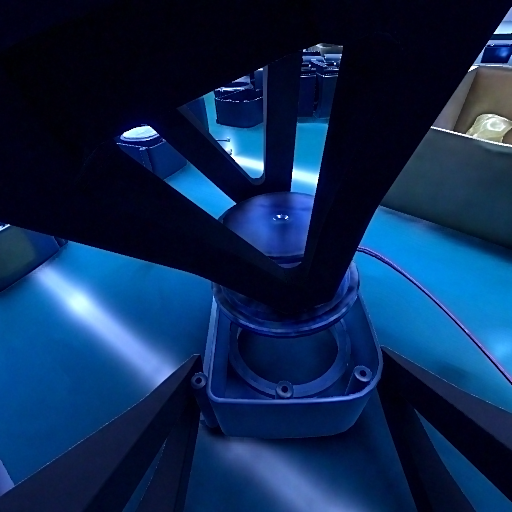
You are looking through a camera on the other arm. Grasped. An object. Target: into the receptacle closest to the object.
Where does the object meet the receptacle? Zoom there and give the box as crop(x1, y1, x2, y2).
crop(110, 180, 420, 490)
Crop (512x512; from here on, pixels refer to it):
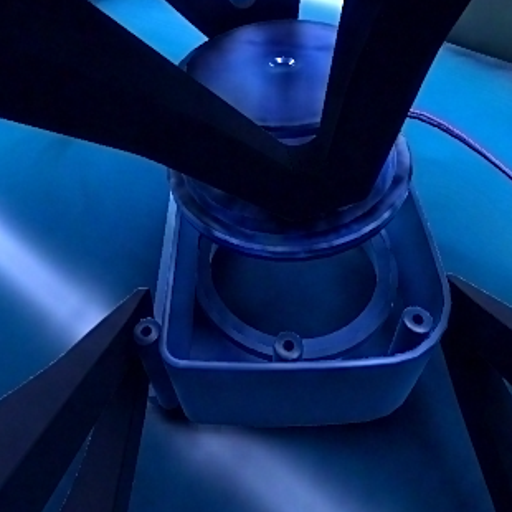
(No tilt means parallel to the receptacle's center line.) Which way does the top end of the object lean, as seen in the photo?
Left
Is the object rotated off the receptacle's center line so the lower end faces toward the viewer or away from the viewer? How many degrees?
Toward, 1°
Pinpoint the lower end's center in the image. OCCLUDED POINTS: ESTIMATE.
[286, 162]
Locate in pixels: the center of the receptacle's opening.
[296, 201]
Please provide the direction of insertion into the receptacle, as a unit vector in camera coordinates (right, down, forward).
[0.05, 0.76, 0.65]
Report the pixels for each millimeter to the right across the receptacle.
4.1
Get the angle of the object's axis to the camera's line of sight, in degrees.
46°
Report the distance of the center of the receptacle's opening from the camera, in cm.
11.7 cm
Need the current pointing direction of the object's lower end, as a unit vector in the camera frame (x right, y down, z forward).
[0.09, 0.77, 0.63]
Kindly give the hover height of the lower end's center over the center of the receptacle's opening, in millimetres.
14.4 mm
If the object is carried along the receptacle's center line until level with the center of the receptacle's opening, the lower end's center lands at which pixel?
[285, 204]
